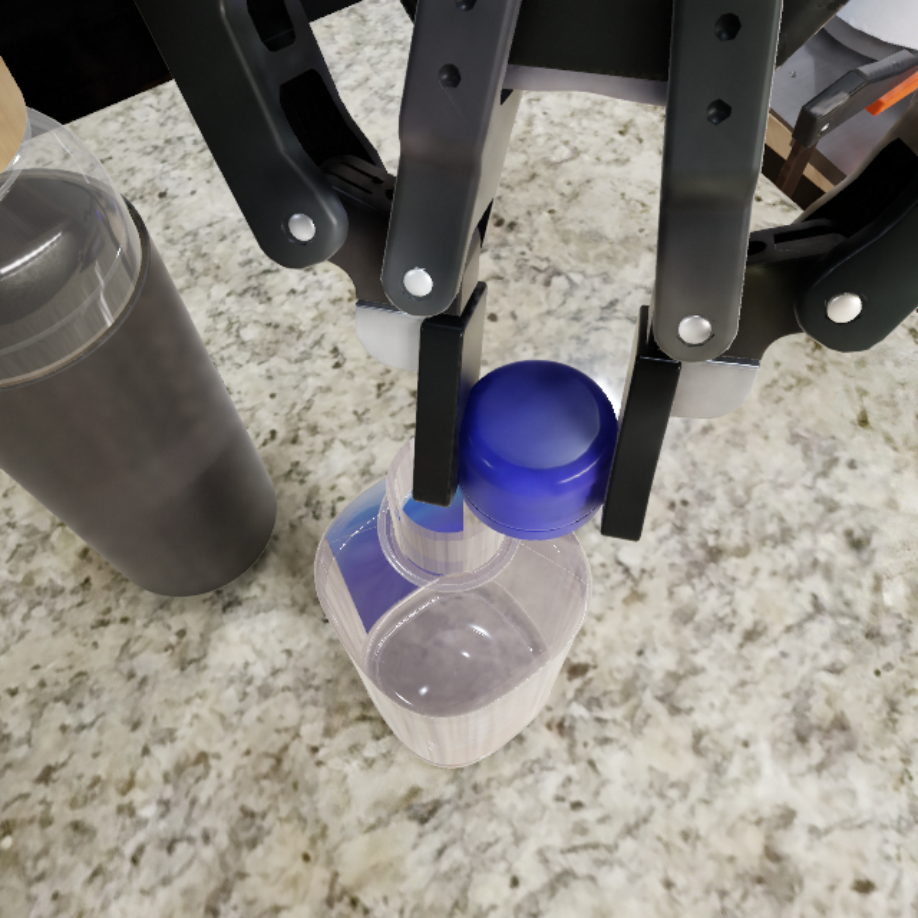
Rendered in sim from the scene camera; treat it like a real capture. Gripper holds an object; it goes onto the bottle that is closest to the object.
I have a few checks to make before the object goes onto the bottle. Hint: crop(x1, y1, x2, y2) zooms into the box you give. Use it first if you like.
crop(320, 190, 840, 710)
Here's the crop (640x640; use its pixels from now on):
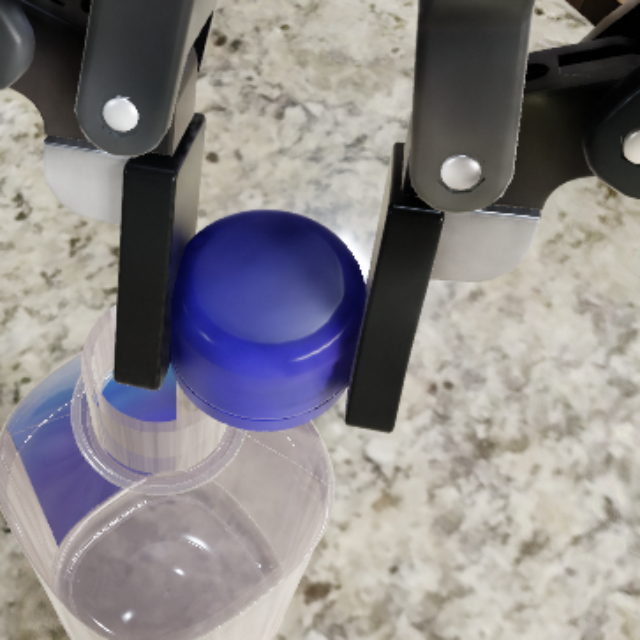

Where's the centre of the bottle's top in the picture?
[157, 360]

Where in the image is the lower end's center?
[261, 347]

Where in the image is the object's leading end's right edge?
[355, 352]

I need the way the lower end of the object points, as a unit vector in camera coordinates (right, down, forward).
[0.03, 0.51, 0.86]

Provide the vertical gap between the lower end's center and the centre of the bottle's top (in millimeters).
4.2

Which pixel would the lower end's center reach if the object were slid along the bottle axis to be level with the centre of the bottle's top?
[260, 359]

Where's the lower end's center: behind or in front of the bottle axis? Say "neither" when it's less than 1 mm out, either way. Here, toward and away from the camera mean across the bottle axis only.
Behind

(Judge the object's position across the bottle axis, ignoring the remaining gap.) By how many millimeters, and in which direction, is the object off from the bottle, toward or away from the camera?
1.4 mm away from the camera

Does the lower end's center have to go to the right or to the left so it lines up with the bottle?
Left

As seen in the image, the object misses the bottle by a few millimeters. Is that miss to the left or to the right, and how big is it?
To the right, 16.7 mm

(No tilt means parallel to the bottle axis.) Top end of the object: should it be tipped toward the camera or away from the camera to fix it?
toward

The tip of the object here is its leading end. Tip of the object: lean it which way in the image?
Left

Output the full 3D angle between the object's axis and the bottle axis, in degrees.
5
